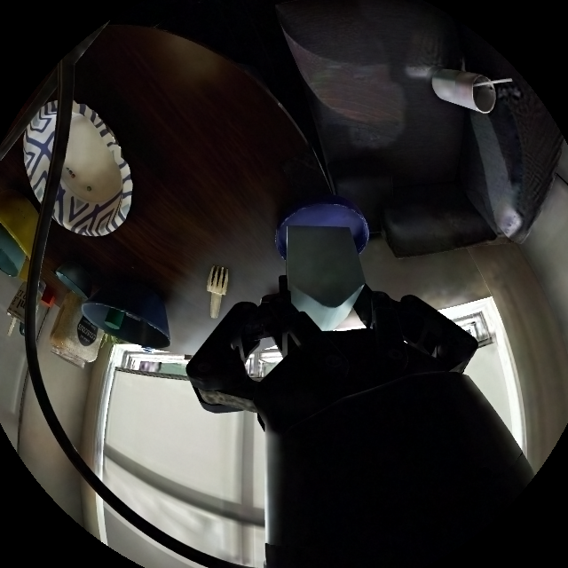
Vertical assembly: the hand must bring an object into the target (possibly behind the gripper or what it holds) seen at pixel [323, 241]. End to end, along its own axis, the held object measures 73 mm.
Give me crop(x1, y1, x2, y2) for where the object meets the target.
crop(190, 100, 420, 330)
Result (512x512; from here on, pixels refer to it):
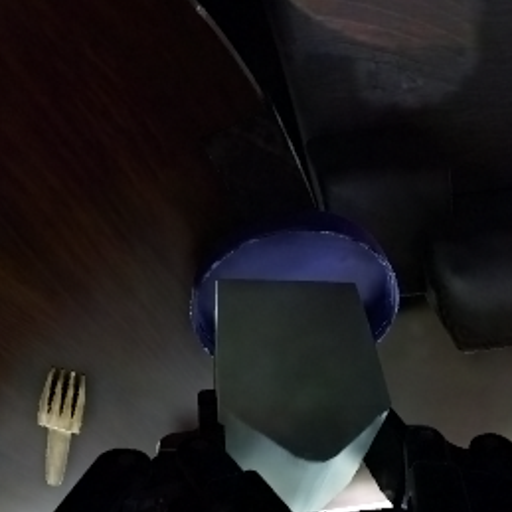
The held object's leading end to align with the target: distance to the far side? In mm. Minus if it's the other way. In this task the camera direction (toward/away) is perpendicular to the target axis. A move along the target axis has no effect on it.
15.1
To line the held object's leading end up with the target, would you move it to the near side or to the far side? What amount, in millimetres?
Far side, 15.1 mm
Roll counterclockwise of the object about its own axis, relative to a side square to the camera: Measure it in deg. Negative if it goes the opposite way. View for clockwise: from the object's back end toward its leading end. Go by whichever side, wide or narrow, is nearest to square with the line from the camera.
-13
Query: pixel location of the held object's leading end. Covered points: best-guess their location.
(279, 328)
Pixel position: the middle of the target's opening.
(296, 314)
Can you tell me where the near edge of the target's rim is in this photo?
(284, 230)
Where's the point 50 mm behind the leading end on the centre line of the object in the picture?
(295, 438)
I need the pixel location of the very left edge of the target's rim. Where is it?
(196, 329)
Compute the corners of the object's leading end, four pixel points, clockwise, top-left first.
(215, 277), (356, 281), (329, 369), (213, 369)
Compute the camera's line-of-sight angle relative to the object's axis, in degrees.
46°
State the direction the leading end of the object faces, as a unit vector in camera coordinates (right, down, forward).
[-0.02, -0.82, 0.57]
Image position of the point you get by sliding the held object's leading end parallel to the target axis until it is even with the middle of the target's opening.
(274, 291)
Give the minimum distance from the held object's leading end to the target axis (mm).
17.0 mm
